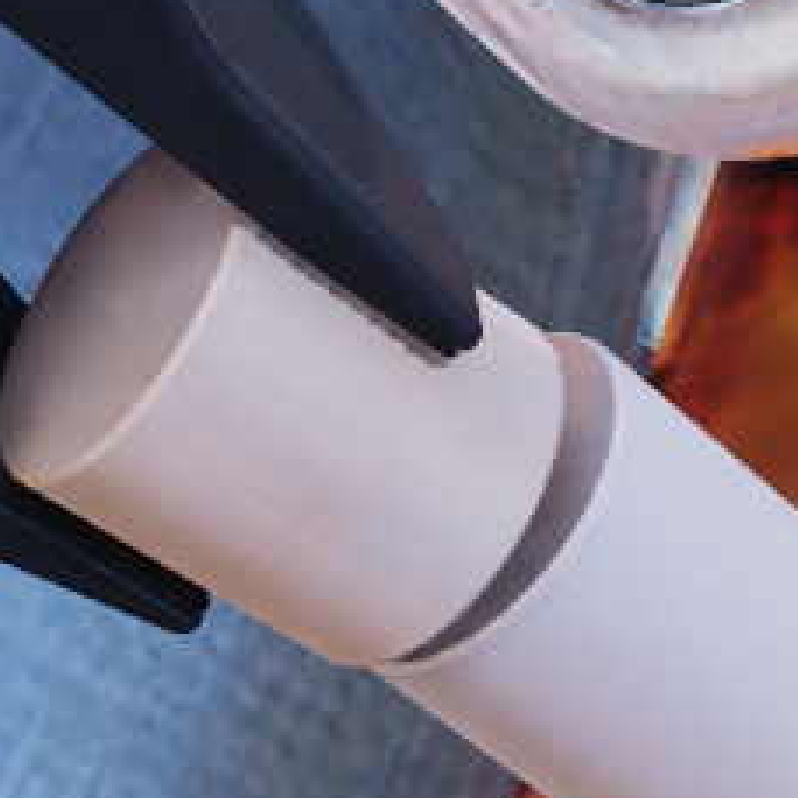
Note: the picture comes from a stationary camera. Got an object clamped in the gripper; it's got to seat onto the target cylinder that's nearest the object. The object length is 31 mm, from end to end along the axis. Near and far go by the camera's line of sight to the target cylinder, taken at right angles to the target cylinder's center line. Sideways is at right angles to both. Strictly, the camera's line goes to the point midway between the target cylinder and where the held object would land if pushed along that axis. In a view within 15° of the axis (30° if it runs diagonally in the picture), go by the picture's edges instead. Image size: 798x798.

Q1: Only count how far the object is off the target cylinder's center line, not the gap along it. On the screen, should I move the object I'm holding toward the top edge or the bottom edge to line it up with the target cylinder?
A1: top
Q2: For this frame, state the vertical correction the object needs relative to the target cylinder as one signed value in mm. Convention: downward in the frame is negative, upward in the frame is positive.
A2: +1.6 mm
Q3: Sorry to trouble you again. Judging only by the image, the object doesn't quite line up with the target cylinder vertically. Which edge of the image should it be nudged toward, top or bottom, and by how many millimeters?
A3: Top, 1.6 mm
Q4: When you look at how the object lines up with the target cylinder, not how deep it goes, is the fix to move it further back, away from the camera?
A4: Yes
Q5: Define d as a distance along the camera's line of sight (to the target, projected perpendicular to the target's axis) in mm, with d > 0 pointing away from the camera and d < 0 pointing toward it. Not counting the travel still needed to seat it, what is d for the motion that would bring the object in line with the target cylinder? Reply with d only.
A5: 1.0
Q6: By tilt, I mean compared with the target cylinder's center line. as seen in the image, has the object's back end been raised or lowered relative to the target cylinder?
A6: it's been lowered.
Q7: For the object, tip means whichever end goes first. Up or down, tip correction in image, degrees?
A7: Down 5°
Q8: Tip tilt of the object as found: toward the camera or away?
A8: As found, the tip is tilted 2° toward the camera.
